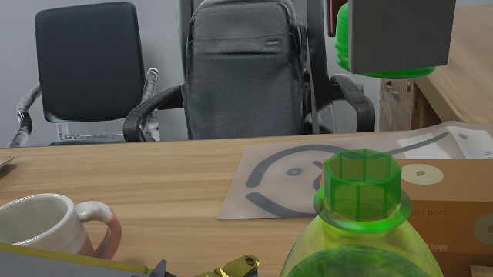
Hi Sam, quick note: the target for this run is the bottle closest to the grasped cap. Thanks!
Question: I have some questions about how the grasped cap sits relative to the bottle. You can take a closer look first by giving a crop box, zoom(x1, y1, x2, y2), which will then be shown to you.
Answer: zoom(270, 30, 470, 230)
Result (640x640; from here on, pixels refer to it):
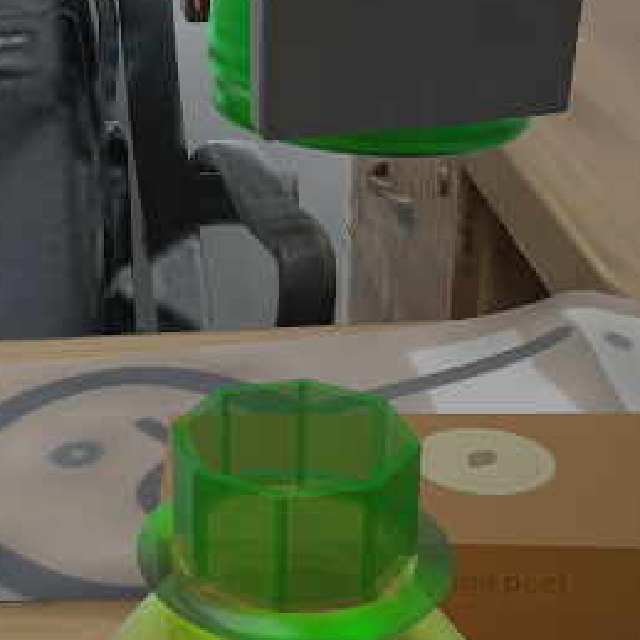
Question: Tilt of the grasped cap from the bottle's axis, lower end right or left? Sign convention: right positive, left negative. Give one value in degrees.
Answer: -6
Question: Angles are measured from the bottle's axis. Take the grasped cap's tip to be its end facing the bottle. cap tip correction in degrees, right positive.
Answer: 6
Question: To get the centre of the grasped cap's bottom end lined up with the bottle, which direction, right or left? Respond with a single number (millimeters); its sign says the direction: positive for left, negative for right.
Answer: 6.2
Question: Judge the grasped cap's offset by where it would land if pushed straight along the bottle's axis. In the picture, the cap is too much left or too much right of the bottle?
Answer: Too much right
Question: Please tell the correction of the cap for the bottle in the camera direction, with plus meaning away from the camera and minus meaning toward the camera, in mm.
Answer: -4.2 mm
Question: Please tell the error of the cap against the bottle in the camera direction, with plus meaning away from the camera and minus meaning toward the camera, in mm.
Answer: +4.2 mm
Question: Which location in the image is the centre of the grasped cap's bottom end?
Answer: (366, 110)
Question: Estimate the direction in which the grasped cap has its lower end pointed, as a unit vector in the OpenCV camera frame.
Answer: [0.01, 0.90, 0.44]
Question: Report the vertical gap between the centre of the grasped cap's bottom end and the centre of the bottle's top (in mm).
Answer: 32.5
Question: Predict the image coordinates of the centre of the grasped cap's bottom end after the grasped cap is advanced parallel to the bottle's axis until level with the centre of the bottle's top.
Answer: (356, 416)
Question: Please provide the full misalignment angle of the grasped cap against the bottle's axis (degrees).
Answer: 6
